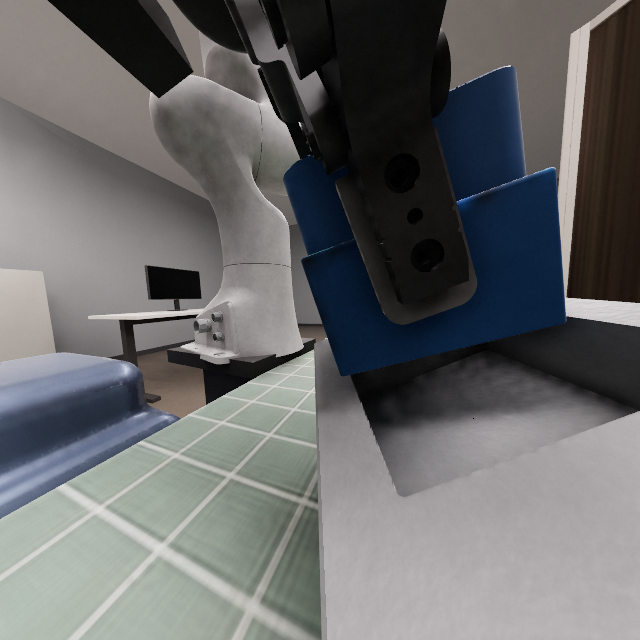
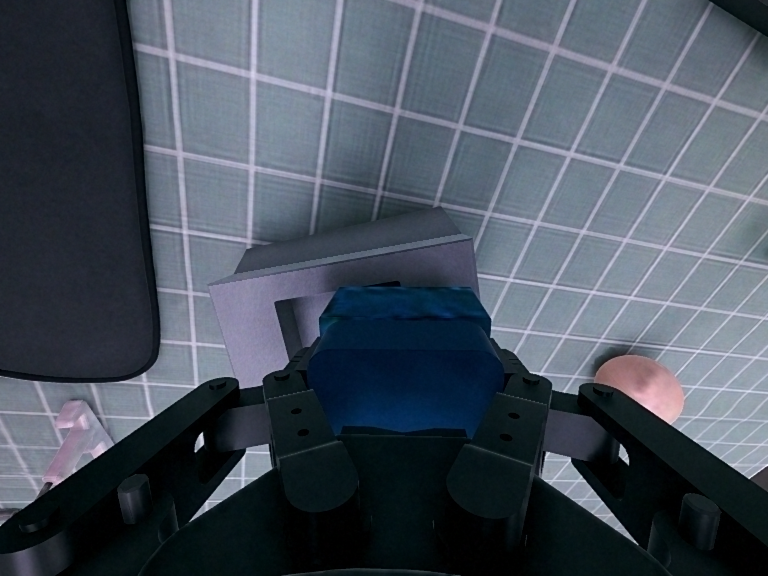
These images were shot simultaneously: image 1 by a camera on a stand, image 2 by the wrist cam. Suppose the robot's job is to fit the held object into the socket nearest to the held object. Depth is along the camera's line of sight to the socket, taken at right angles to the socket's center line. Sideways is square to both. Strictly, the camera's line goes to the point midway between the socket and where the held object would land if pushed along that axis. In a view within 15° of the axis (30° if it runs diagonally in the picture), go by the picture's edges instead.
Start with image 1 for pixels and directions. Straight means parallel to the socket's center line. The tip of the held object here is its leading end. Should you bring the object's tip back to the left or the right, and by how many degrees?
The right, 4°

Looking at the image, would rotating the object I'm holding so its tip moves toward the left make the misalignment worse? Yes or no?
Yes
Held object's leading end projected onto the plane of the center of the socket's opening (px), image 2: [403, 344]

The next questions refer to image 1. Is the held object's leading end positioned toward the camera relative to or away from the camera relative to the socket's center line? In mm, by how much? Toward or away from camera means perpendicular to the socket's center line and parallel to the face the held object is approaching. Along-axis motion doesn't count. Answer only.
26.6 mm away

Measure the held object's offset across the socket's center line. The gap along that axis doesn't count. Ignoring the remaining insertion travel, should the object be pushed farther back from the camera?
No.

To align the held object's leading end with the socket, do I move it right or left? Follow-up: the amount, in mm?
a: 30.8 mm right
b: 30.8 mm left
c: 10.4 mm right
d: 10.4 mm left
c

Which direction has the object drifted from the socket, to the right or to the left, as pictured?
It has drifted to the left.
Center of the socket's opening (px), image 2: [348, 350]
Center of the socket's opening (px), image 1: [454, 354]
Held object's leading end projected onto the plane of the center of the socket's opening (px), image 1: [413, 330]
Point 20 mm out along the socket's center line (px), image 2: [342, 368]
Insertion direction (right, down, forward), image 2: [0.04, -0.23, 0.97]
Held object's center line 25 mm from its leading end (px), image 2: [403, 374]
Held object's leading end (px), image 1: [411, 323]

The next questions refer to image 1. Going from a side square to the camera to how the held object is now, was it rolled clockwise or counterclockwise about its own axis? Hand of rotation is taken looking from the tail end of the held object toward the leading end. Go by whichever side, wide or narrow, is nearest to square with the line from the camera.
Counterclockwise

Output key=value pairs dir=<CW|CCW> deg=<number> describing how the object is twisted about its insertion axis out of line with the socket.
dir=CW deg=9

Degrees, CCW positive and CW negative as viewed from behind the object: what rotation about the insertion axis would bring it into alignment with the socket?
9°
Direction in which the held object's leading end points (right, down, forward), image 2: [0.06, -0.29, 0.95]
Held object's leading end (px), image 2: [403, 347]
